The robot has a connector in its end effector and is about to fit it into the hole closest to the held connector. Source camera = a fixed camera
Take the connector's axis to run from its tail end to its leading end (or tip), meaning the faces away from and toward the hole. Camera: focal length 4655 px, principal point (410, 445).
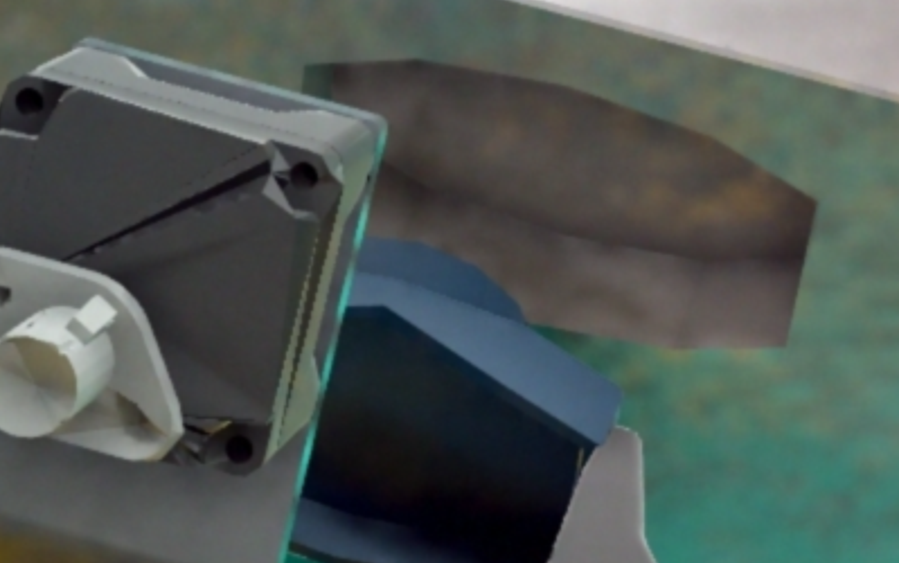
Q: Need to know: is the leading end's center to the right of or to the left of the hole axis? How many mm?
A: left, 8.9 mm
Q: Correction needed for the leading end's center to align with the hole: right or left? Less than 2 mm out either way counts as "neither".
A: right
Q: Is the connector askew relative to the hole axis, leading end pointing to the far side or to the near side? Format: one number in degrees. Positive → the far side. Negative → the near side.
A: 9
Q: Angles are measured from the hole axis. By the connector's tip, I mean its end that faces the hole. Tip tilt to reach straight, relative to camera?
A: 9° toward the camera.
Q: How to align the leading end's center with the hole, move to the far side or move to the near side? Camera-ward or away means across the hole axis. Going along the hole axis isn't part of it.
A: near side
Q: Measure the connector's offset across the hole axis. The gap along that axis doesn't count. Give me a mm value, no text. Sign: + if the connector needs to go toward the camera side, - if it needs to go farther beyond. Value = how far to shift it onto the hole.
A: 16.8
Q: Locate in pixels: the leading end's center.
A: (410, 323)
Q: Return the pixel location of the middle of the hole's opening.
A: (547, 207)
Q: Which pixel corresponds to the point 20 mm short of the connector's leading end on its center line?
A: (359, 433)
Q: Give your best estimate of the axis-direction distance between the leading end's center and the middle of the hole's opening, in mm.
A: 7.1 mm
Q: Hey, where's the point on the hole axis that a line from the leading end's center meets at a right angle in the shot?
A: (529, 253)
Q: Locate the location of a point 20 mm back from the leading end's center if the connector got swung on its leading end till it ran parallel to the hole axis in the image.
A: (356, 455)
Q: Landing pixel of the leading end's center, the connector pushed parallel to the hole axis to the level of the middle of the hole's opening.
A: (428, 278)
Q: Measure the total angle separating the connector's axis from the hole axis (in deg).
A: 9°
